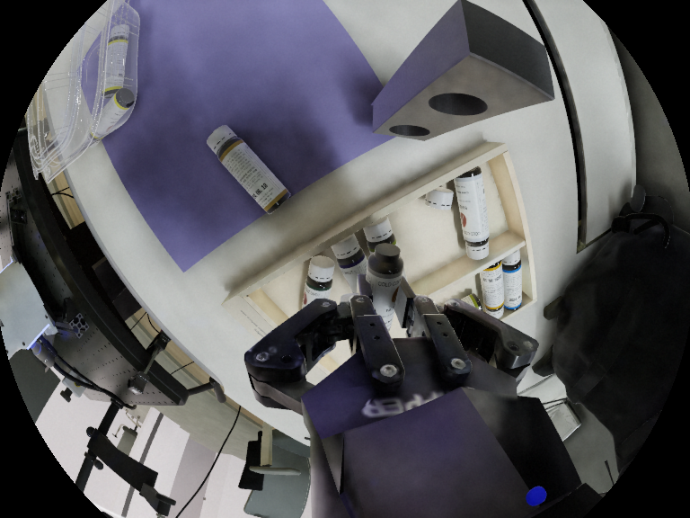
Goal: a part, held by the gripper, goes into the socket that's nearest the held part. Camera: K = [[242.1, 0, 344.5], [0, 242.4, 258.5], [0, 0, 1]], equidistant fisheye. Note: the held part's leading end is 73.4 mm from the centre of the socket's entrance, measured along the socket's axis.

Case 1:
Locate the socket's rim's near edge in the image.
[410, 125]
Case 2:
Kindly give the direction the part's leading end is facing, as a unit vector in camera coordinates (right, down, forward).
[0.03, -0.85, -0.53]
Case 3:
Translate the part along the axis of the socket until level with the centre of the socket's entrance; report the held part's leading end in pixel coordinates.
[395, 130]
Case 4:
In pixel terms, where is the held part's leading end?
[387, 249]
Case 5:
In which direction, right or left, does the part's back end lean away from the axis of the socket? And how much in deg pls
Left, 3°
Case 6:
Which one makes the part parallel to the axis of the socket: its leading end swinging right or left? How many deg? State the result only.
Left, 3°
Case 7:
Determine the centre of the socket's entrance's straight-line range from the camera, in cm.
15.2 cm
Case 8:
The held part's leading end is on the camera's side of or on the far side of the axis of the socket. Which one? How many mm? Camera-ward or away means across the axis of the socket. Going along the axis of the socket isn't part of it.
Unclear from this view: probably between 6.0 mm to the camera's side and 4.0 mm to the far side. I'd look again from closer, or from another side.
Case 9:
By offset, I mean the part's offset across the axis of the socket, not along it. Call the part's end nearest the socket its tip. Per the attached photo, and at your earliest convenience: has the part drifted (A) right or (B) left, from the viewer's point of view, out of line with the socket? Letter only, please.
B
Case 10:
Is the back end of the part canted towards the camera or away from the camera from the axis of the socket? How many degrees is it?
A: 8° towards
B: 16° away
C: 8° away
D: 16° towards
B
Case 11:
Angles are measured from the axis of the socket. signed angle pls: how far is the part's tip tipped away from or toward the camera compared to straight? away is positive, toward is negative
-16°
